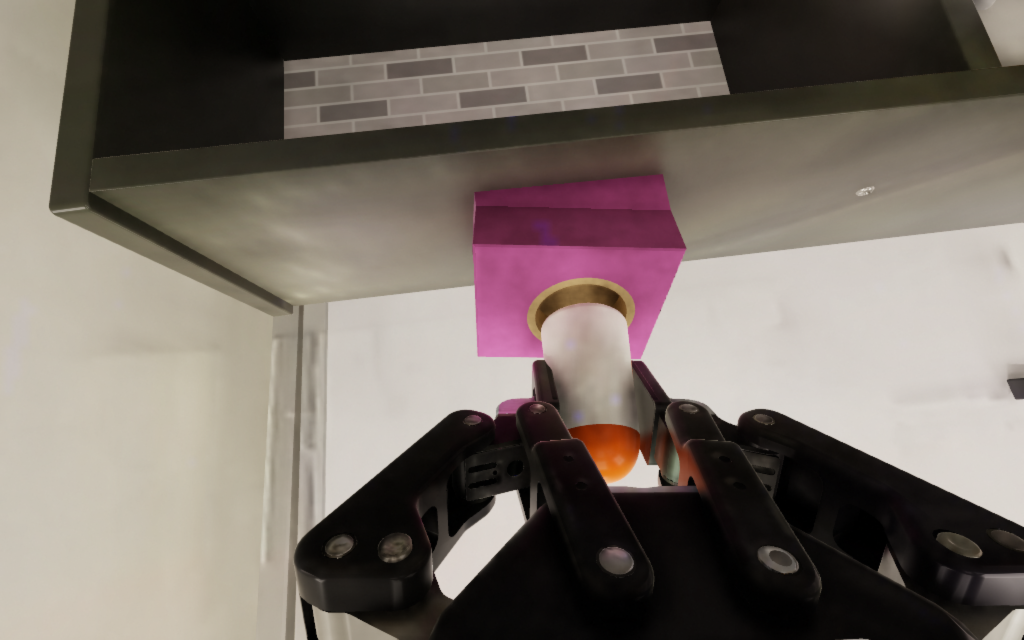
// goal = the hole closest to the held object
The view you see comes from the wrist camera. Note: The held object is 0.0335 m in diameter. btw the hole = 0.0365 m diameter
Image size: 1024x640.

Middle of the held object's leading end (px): (582, 324)
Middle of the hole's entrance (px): (580, 316)
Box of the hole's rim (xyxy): [535, 284, 626, 345]
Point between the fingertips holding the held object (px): (584, 383)
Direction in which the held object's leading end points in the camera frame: [-0.01, -0.83, 0.55]
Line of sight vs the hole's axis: 48.8°
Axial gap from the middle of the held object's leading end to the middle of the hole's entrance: 3.8 mm
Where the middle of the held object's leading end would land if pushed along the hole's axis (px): (581, 317)
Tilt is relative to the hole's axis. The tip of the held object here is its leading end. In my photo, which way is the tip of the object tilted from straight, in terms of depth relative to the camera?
Toward the camera
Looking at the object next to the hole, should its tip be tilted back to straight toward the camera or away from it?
Its tip should be tilted back away from the camera.
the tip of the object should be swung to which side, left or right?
left
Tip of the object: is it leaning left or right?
Right.
